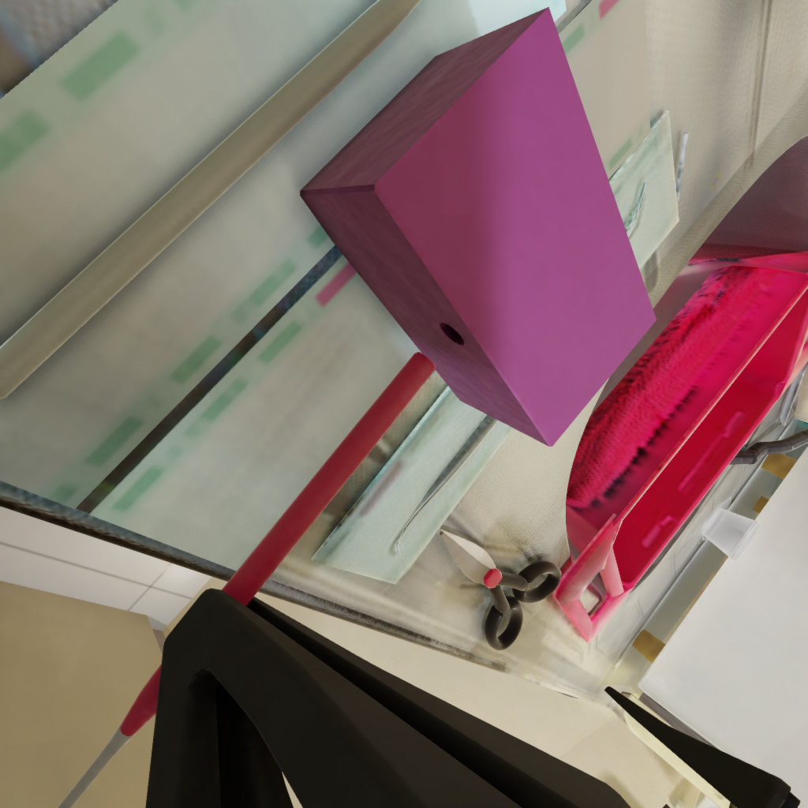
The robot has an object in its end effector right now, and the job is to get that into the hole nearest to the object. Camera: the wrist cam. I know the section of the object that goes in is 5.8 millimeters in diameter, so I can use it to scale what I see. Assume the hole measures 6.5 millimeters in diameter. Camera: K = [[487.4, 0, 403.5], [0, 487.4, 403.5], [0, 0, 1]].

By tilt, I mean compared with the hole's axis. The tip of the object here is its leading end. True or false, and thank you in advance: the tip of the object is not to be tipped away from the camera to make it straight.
False

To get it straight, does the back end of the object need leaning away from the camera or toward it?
Toward the camera
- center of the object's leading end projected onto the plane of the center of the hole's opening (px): (447, 336)
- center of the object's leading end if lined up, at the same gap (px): (431, 357)
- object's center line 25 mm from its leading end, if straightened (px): (344, 451)
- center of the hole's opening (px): (451, 333)
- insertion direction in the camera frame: [0.66, -0.74, 0.13]

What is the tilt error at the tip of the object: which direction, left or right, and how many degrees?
Left, 3°
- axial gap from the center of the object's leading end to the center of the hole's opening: 6.4 mm
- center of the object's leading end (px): (427, 358)
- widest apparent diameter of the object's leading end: 26 px
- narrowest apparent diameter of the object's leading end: 3 px
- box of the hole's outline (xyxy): [439, 322, 464, 345]
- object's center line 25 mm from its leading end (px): (350, 454)

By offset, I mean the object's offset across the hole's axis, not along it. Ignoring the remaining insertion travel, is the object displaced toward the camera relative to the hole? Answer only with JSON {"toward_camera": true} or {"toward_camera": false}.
{"toward_camera": false}
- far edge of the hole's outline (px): (448, 337)
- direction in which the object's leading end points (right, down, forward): [0.63, -0.78, 0.00]
